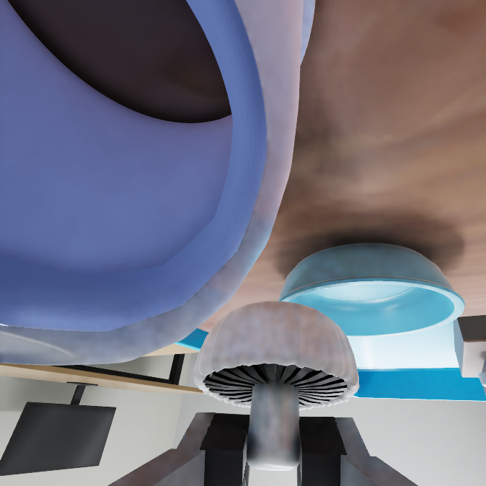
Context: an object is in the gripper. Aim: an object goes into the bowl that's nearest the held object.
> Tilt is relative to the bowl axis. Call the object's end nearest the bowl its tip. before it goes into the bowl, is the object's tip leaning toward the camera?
no
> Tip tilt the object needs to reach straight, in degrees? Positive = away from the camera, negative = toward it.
-11°
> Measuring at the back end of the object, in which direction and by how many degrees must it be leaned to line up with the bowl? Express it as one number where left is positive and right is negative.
+2°
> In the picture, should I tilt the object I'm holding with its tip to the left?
No
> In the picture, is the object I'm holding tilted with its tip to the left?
Yes
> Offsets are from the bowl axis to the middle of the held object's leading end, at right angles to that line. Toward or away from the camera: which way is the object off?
Toward the camera
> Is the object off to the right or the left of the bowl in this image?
The left
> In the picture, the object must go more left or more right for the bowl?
More right
